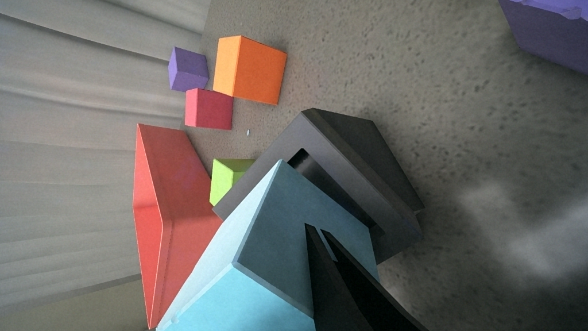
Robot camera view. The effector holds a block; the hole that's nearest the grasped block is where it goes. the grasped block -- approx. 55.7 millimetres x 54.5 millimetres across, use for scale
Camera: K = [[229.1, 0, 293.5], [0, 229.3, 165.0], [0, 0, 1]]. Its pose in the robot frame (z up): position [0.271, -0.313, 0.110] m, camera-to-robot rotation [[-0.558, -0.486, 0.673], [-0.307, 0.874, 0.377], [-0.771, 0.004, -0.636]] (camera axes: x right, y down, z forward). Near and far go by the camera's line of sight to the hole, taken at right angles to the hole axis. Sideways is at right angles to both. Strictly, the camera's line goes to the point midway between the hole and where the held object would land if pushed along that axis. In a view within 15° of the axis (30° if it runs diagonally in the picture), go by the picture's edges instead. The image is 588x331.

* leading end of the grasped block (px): [291, 225]
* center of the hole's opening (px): [304, 221]
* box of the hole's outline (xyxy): [236, 147, 386, 283]
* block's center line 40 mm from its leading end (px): [275, 299]
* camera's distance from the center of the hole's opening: 13.0 cm
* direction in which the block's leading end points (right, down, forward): [0.14, -0.44, 0.89]
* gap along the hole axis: 8.3 mm
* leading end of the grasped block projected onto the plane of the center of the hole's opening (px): [295, 217]
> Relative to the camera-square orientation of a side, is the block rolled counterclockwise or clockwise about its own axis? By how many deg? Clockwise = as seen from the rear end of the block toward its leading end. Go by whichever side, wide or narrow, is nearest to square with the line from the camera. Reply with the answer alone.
clockwise, 29.1°
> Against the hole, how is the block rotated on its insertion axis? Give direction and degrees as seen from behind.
Anticlockwise 2.2°
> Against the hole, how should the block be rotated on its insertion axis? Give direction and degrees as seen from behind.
Clockwise 2.2°
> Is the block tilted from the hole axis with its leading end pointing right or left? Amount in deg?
left, 11.0°
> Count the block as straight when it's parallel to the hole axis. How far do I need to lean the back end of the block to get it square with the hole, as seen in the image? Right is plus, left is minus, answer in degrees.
-11.0°
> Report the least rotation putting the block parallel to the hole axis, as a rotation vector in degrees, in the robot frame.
[4, 11, 3]
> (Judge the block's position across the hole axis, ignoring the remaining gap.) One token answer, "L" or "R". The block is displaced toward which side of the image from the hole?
L
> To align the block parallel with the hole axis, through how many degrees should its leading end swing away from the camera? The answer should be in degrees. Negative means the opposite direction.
4.4
